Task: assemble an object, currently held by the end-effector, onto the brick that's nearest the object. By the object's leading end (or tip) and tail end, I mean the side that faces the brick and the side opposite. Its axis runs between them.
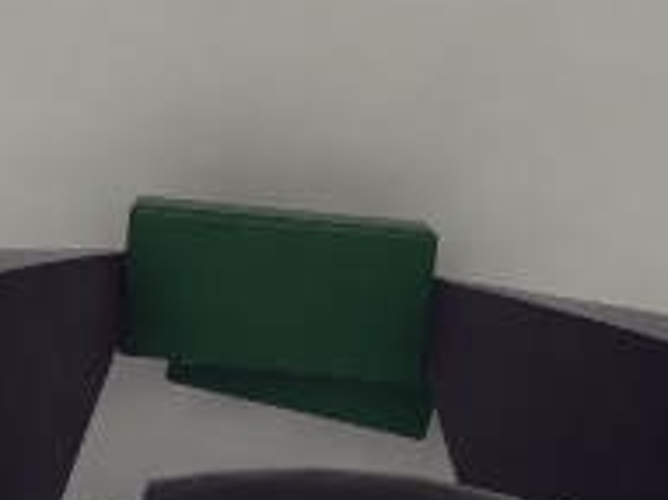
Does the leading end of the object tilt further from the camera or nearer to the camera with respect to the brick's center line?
further

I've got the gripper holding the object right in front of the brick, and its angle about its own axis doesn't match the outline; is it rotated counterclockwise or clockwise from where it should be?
It's rotated 9° counterclockwise from where it should be.

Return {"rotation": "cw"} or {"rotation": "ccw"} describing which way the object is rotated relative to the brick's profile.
{"rotation": "ccw"}

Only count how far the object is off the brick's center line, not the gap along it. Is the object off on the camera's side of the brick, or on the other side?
the camera's side

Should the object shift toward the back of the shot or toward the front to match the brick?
Toward the back
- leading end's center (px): (276, 279)
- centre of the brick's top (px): (311, 353)
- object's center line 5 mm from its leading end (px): (276, 291)
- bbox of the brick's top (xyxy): [161, 256, 465, 446]
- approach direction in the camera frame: [0.02, -0.18, 0.98]
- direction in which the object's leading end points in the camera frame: [0.02, -0.07, 1.00]
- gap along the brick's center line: 7 mm
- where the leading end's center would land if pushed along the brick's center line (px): (275, 259)
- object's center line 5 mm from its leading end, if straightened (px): (276, 295)
